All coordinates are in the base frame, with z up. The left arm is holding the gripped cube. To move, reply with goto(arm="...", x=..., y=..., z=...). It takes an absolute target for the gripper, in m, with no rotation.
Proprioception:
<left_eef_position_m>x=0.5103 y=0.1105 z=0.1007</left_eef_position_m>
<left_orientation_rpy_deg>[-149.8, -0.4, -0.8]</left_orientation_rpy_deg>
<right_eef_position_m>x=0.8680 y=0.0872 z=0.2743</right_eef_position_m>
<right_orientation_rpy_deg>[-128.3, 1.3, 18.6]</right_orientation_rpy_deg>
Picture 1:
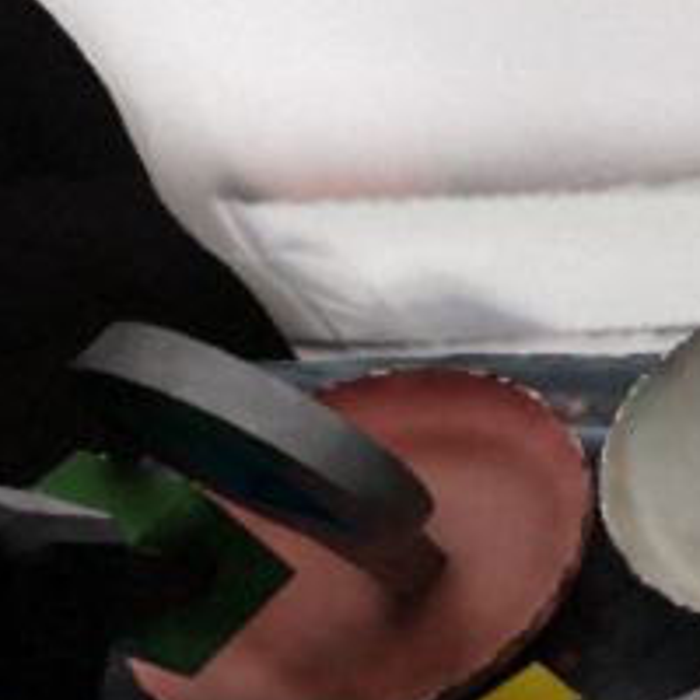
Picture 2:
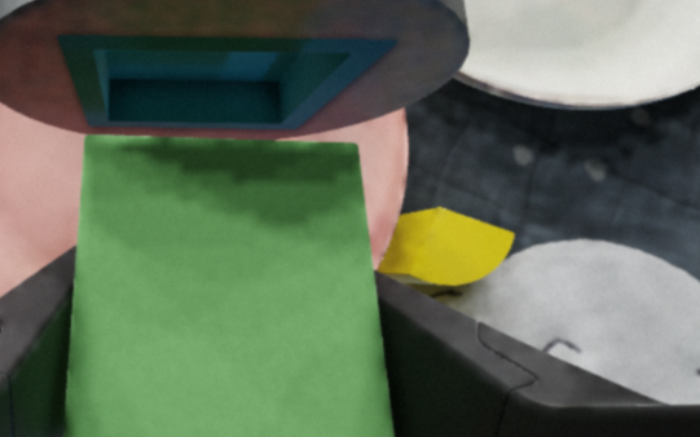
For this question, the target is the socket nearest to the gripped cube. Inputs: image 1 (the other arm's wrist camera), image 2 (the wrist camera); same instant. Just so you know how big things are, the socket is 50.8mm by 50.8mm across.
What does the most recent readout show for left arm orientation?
[-149.8, -0.4, -0.8]

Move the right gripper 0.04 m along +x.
goto(arm="right", x=0.9080, y=0.0872, z=0.2743)
